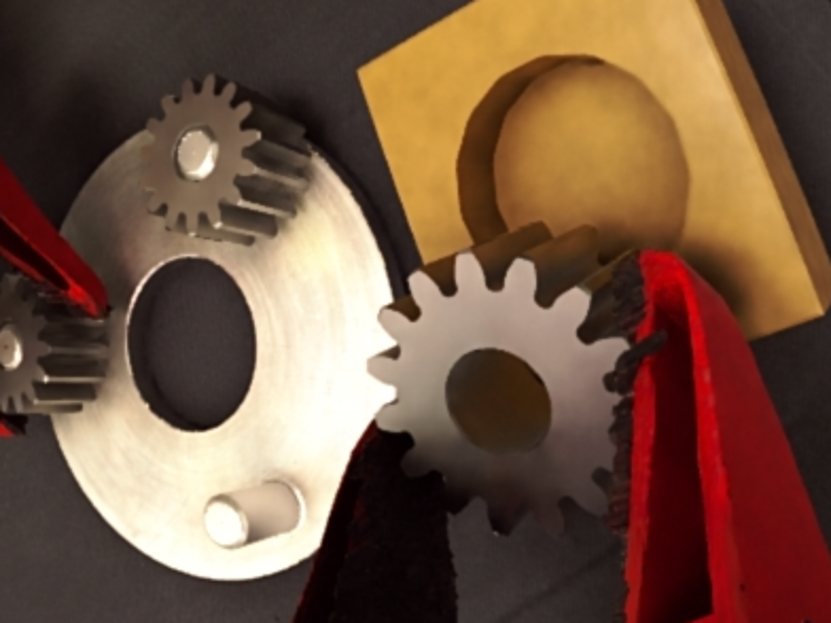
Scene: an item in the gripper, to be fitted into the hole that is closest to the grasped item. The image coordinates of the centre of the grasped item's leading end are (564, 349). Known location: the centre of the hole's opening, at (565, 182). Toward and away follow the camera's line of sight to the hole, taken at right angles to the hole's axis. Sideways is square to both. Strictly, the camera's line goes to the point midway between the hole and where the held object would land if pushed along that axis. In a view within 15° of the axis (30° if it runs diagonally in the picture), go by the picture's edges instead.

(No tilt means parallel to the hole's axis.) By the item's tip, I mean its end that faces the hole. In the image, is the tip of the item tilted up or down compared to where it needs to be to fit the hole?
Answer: up

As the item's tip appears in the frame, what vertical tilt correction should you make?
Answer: Tip tilted down

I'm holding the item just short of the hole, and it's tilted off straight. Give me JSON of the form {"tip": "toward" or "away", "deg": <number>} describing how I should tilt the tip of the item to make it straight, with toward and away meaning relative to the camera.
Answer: {"tip": "toward", "deg": 4}

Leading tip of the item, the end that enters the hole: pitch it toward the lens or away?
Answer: Toward the lens
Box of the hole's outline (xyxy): [457, 53, 689, 309]
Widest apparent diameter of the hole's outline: 257 px
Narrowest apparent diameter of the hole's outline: 231 px
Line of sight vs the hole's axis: 26 degrees
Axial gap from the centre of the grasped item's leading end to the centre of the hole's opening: 9.6 mm
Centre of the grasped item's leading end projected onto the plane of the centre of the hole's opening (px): (588, 334)
